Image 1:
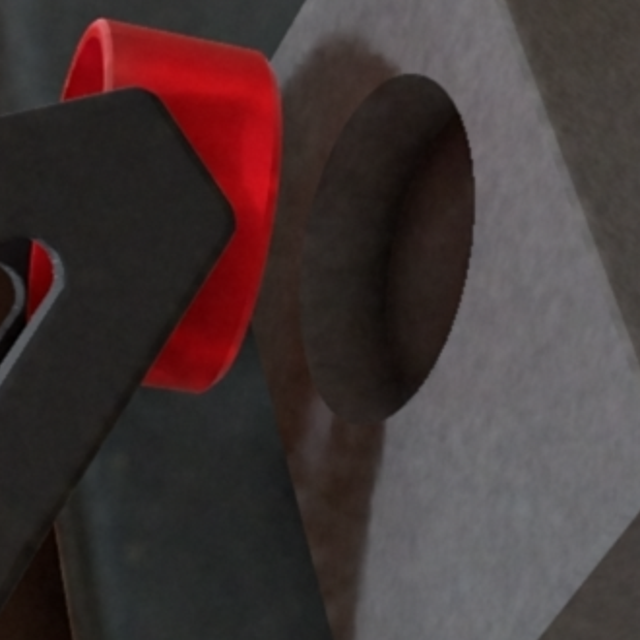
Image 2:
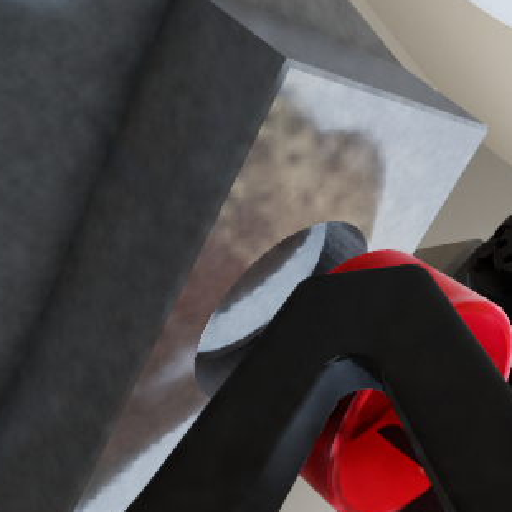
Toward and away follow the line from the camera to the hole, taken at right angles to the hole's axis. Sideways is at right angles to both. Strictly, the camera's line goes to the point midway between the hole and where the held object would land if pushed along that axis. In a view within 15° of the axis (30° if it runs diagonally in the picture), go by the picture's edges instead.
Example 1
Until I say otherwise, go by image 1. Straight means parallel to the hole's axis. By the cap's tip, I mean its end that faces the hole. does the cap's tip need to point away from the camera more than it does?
yes
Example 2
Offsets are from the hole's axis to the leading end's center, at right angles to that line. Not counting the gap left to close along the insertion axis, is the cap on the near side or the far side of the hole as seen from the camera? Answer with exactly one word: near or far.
far
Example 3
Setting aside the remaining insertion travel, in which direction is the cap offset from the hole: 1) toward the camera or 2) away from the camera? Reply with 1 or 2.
2
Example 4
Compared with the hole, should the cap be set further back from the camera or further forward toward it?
Further forward
